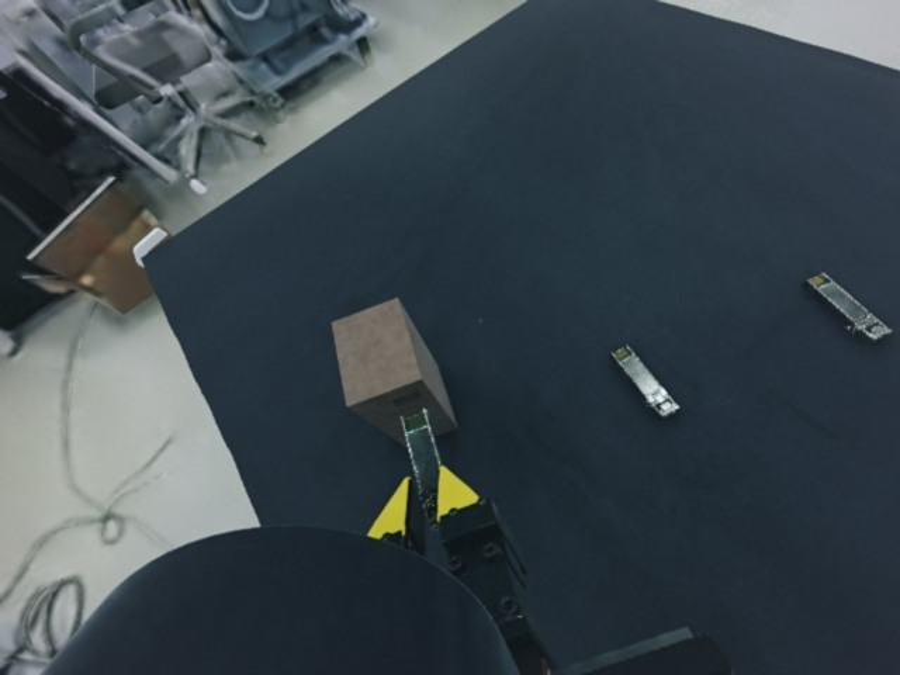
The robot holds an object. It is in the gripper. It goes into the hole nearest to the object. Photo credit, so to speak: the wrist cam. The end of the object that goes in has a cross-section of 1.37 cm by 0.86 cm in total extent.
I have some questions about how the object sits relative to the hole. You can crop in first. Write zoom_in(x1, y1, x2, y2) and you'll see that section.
zoom_in(330, 310, 530, 510)
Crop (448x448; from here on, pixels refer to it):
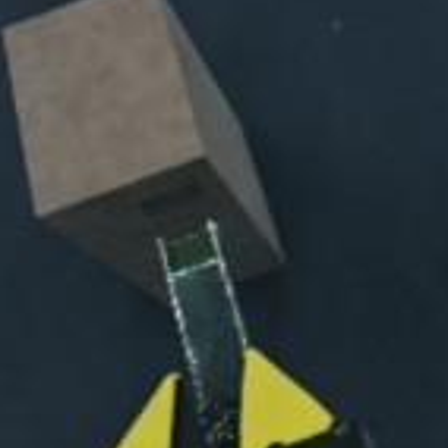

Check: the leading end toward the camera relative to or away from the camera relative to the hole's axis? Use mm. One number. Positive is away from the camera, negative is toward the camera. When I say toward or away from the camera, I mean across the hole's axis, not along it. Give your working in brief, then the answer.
Leading end at [188, 233], hole at [172, 199]
Gap along the axis ≈ 12.9 mm
Pushed straight in, it lands at [175, 185]
Its miss has a component of 12.5 px toward the camera
Scale that way ≈ 1.57 px/mm
Offset = 12.5 / 1.57 = 8.0 mm
So: -8.0
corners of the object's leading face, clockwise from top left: [156, 237], [210, 217], [219, 228], [166, 248]
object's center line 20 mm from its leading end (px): [210, 311]
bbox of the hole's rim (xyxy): [136, 181, 207, 216]
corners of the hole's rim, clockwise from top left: [136, 203], [196, 181], [207, 195], [150, 216]
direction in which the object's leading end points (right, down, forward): [-0.29, -0.80, 0.53]
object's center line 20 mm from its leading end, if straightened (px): [210, 313]
